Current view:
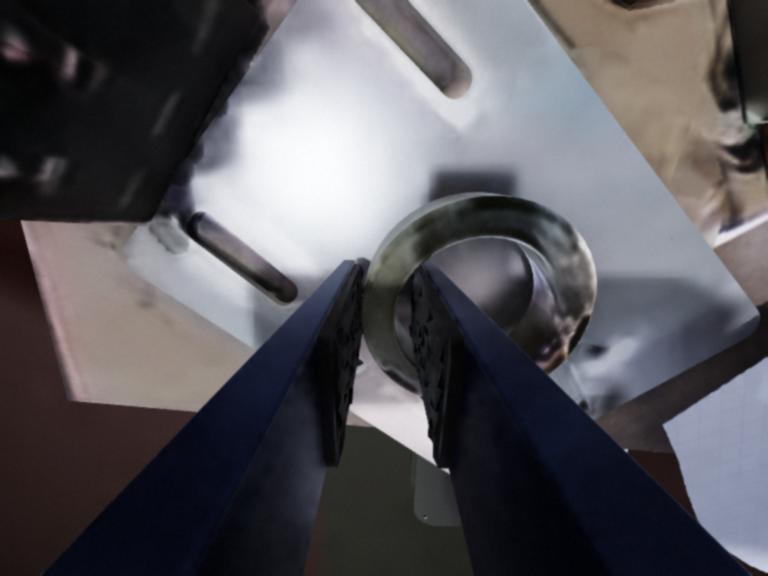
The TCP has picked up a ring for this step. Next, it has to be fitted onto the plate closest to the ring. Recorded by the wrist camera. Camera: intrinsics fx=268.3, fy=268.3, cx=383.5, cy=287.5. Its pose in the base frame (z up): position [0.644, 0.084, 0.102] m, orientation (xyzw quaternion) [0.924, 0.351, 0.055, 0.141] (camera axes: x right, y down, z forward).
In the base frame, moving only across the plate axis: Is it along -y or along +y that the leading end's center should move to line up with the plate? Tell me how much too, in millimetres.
-y, 1.3 mm
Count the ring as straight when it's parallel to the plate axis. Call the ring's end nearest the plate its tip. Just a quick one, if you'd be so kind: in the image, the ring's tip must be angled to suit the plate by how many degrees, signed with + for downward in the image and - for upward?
+6°
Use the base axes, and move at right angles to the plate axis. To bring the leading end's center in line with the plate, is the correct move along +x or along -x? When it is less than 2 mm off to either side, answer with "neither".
-x
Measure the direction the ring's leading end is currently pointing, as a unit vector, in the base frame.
[-0.06, 0.08, -0.99]
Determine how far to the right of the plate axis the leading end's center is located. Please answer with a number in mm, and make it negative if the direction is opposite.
+3.7
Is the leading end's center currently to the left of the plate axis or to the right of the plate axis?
Right
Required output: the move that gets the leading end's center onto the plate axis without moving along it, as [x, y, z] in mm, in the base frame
[-3.8, -1.3, 0.0]
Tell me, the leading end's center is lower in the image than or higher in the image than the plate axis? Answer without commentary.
Lower
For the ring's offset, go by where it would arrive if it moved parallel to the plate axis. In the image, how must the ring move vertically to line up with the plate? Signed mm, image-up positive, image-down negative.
+1.5 mm
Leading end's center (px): [463, 297]
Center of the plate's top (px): [445, 284]
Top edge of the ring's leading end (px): [476, 192]
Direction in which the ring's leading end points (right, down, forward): [0.00, -0.39, 0.92]
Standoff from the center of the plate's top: 10.2 mm
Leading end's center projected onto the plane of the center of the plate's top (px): [455, 288]
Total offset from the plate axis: 4.0 mm
